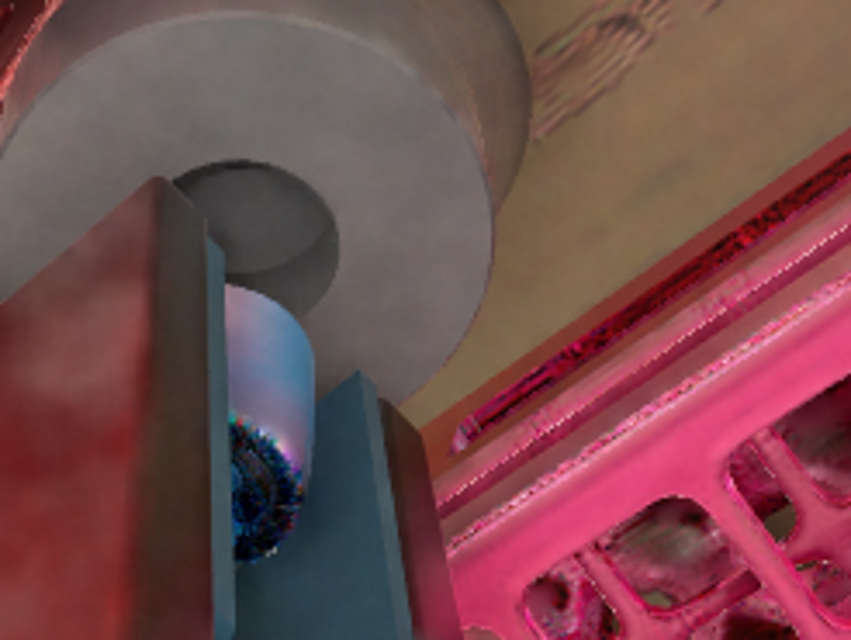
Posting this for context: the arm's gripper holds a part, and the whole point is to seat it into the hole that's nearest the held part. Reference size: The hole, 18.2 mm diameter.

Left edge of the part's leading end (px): (114, 366)
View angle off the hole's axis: 31°
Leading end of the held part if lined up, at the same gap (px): (236, 373)
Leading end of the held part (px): (214, 369)
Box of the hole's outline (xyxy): [136, 160, 340, 335]
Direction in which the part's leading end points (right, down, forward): [0.04, -0.53, 0.85]
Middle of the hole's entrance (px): (237, 250)
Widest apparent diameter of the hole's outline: 205 px
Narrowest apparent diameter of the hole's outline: 175 px
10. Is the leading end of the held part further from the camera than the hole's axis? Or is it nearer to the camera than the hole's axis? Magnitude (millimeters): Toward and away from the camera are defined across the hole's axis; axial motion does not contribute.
0.4 mm nearer
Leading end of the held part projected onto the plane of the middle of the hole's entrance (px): (218, 246)
